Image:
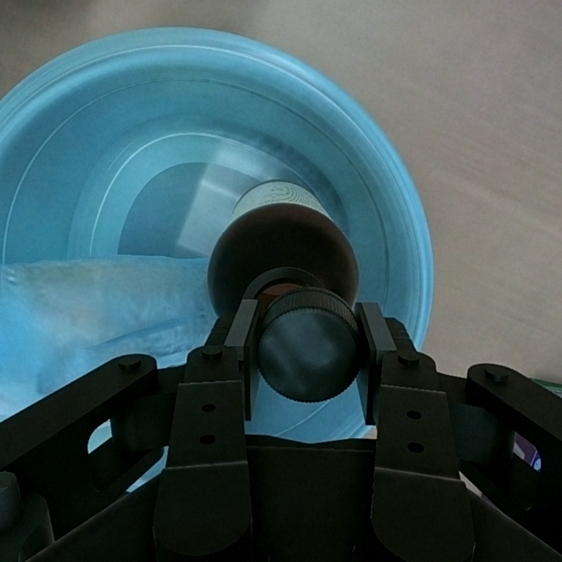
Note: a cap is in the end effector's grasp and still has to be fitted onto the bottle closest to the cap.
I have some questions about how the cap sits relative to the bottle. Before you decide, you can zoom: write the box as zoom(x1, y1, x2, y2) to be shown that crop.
zoom(200, 210, 440, 450)
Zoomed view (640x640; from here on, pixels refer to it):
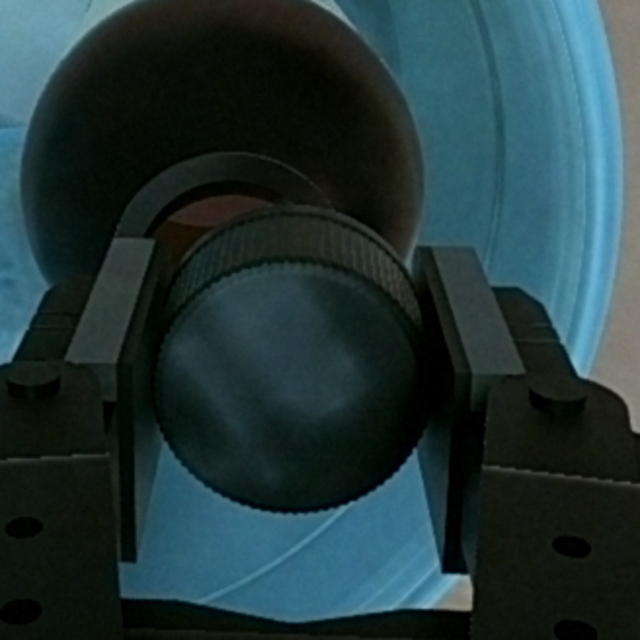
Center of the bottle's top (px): (229, 268)
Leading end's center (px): (291, 328)
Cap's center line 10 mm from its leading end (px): (291, 364)
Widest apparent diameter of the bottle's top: 239 px
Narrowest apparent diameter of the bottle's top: 223 px
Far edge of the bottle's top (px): (243, 377)
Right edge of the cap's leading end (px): (422, 316)
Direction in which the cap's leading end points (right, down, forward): [0.06, -0.29, 0.96]
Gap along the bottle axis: 23 mm
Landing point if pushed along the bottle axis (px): (279, 262)
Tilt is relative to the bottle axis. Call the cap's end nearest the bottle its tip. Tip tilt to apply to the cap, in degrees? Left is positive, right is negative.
+4°
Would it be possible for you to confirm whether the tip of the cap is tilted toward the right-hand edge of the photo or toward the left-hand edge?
It is tilted toward the right-hand edge.
